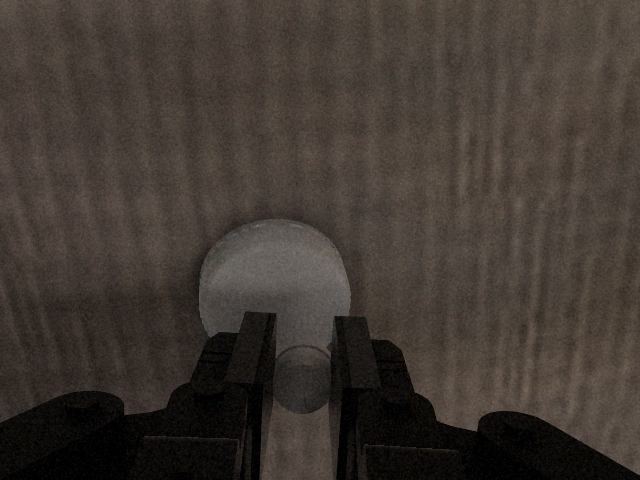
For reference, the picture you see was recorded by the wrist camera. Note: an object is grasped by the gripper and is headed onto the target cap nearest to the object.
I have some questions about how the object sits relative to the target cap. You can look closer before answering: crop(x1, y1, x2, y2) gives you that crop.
crop(110, 140, 450, 480)
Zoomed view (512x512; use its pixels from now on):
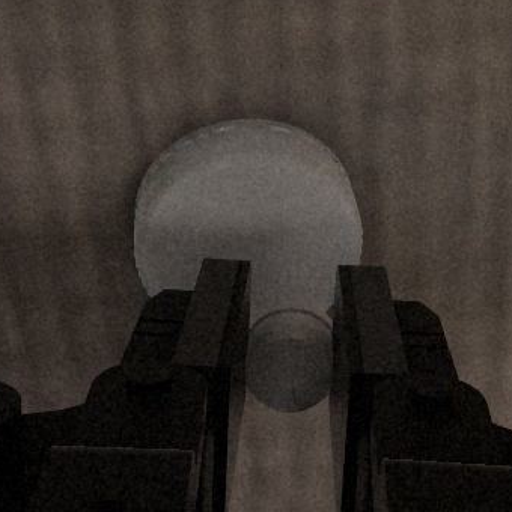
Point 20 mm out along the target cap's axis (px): (262, 329)
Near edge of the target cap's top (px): (233, 157)
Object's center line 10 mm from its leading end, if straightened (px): (299, 386)
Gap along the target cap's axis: 21.0 mm
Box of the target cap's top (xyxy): [137, 157, 361, 344]

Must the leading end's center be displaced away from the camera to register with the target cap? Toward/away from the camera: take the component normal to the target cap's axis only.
No

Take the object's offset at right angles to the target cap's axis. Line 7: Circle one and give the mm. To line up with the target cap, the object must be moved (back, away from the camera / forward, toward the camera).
Forward, toward the camera, 2.7 mm
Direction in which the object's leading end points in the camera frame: [0.01, -0.30, 0.95]
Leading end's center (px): (291, 342)
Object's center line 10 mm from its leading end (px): (289, 375)

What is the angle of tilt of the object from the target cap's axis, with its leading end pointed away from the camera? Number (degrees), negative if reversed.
+12

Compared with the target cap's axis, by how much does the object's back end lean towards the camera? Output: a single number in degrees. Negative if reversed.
+12
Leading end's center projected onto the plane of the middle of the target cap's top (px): (276, 264)
